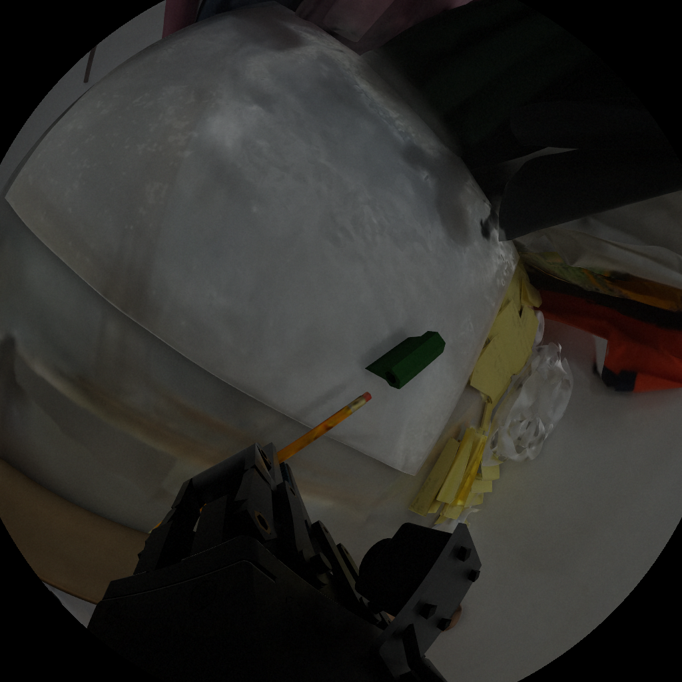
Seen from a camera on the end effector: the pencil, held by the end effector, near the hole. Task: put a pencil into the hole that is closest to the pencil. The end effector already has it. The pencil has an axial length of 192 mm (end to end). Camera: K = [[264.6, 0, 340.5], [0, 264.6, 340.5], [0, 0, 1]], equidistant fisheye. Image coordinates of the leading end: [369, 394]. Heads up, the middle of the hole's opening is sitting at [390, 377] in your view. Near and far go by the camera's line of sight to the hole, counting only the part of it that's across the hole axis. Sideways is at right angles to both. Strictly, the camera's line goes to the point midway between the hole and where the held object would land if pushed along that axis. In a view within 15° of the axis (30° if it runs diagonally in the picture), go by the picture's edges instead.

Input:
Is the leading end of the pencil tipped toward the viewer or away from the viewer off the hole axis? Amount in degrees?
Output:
1° away
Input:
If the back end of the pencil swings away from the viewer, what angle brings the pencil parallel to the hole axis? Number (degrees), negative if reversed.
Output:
1
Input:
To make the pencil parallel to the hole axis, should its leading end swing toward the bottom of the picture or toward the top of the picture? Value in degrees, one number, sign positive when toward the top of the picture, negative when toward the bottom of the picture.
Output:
0
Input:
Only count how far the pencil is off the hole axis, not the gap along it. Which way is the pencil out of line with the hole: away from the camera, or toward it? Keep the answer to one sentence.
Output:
It is out of line away from the camera.
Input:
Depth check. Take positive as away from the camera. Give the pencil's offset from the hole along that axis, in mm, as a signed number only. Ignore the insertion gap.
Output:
+6
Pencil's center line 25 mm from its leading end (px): [342, 414]
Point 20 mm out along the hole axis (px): [369, 393]
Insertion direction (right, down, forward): [0.79, -0.49, 0.37]
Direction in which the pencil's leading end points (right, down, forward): [0.79, -0.48, 0.39]
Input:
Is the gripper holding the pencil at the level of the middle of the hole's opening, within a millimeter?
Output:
No
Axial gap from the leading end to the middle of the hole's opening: 19 mm
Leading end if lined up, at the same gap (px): [371, 392]
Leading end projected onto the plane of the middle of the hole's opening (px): [388, 380]
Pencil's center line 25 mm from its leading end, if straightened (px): [342, 414]
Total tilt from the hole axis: 1°
